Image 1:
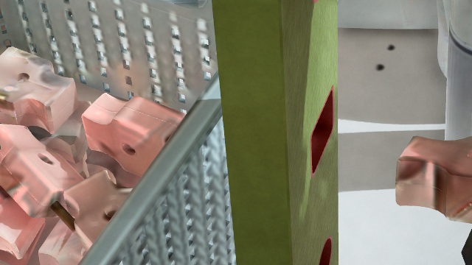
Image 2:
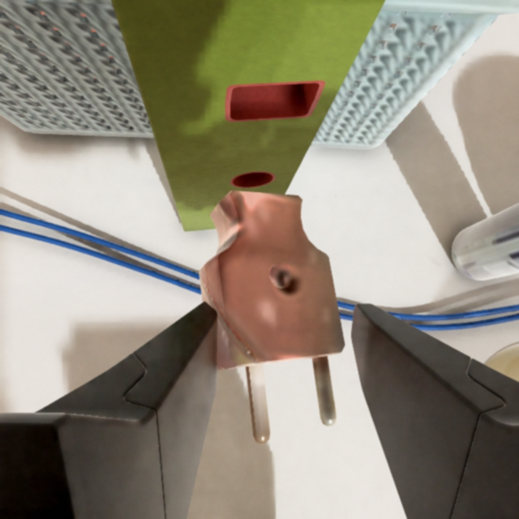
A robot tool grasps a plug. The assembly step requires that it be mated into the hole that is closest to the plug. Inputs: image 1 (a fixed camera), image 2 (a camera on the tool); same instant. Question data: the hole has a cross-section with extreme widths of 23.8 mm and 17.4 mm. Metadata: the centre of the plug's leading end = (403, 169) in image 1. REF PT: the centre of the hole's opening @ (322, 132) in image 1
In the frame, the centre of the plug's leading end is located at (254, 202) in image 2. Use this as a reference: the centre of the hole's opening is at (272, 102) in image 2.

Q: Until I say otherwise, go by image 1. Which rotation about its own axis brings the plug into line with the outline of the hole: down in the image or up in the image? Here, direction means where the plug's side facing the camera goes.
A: down
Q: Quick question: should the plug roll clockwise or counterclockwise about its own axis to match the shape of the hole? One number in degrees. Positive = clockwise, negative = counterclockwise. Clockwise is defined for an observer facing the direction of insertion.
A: -20
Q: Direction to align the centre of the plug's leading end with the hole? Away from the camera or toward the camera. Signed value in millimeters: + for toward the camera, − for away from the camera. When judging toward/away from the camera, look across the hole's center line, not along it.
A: -4.8
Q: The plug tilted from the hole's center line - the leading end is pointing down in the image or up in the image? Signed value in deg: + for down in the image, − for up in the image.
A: 5
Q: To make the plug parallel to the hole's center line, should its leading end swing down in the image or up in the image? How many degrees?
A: up, 5 deg
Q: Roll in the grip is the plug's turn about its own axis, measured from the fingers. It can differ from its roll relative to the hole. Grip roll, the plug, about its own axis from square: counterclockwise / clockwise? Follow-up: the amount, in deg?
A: clockwise, 23 deg
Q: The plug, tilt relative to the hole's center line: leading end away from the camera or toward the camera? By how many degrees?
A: away, 5 deg
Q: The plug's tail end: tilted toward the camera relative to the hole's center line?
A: yes
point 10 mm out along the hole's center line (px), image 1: (353, 137)
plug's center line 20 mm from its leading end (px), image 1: (469, 175)
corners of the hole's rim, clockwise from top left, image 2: (231, 87), (321, 82), (307, 115), (229, 120)
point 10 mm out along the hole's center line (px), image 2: (277, 136)
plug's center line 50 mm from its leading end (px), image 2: (283, 394)
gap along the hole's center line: 27.7 mm
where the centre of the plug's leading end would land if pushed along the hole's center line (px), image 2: (243, 107)
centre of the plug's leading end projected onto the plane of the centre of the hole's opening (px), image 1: (315, 153)
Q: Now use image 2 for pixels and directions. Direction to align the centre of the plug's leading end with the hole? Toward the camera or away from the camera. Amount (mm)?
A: toward, 0.1 mm
